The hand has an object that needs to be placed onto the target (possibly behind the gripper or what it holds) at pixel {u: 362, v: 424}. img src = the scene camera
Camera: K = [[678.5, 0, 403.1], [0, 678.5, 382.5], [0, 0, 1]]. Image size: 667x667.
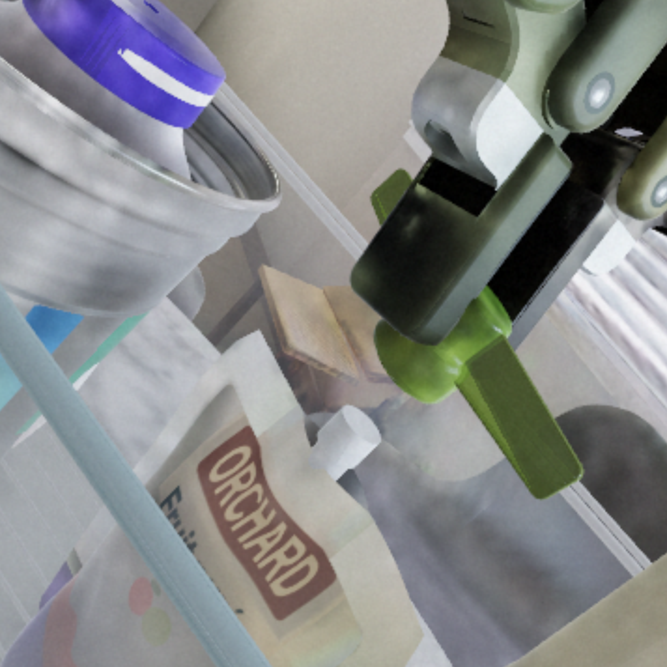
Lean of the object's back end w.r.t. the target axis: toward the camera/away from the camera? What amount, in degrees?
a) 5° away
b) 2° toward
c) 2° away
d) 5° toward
d
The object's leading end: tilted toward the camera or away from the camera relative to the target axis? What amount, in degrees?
5° away
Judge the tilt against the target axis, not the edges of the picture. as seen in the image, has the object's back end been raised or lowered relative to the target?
it's been lowered.
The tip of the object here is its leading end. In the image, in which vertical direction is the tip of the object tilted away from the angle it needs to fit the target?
Up
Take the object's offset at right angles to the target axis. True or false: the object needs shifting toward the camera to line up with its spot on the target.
False
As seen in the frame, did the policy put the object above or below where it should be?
Above
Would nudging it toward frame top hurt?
Yes
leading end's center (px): (400, 368)
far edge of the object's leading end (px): (413, 356)
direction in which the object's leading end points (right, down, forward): [-0.74, 0.55, 0.39]
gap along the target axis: 14.3 mm
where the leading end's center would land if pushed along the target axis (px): (348, 419)
